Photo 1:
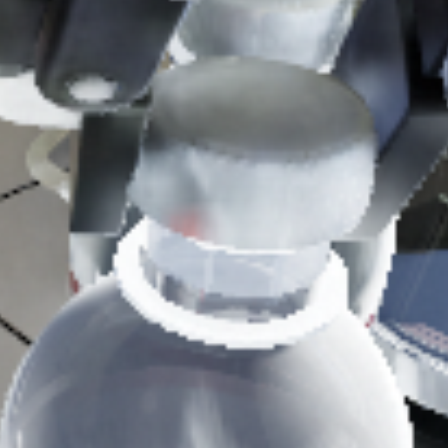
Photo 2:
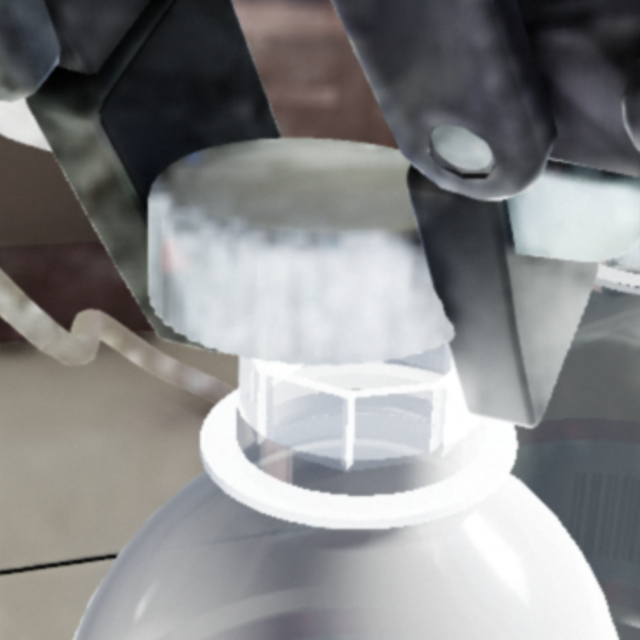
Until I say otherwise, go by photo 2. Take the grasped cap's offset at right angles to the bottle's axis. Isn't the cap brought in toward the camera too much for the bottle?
Yes

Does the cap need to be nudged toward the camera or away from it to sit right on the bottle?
Away from it

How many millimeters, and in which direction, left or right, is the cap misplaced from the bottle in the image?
4.6 mm, left

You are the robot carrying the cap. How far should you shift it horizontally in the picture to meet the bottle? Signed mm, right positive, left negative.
+4.6 mm

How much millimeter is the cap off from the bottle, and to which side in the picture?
4.6 mm to the left
